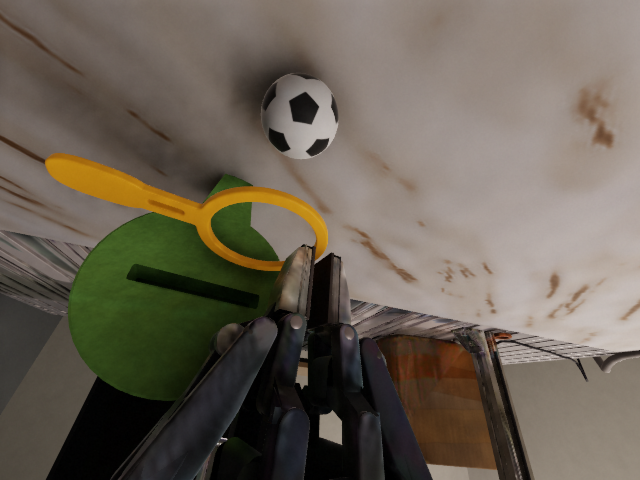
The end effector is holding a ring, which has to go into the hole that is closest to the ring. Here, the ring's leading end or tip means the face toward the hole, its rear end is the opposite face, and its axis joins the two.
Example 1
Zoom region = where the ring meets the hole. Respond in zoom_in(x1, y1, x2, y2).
zoom_in(40, 50, 380, 390)
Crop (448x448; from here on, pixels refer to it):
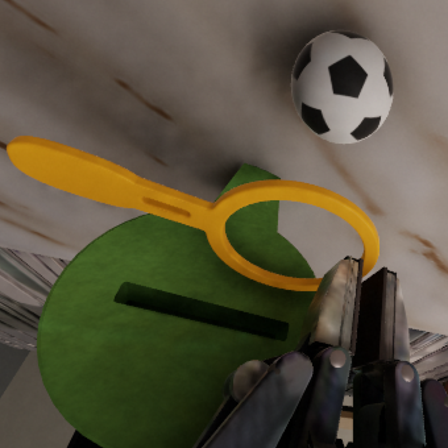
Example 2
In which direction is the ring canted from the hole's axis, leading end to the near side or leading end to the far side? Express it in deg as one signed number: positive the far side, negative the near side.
-5
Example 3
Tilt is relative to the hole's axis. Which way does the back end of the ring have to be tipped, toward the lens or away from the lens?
Toward the lens
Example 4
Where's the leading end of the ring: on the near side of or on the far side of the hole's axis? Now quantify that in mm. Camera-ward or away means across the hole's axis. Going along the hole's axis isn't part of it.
far side, 22 mm
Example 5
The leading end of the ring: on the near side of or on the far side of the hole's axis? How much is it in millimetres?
far side, 22 mm
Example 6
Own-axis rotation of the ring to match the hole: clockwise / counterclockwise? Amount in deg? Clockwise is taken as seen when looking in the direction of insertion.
clockwise, 1°
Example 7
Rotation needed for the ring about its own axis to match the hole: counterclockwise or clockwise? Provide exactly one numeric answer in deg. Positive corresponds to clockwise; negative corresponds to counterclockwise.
1
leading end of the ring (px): (271, 282)
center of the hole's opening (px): (210, 313)
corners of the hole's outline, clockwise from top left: (123, 280), (289, 323), (285, 341), (112, 301)
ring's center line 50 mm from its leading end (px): (316, 216)
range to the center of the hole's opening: 14.4 cm
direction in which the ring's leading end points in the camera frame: [-0.50, 0.50, 0.71]
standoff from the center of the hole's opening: 3 mm
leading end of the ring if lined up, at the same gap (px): (211, 311)
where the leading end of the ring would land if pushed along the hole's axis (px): (269, 285)
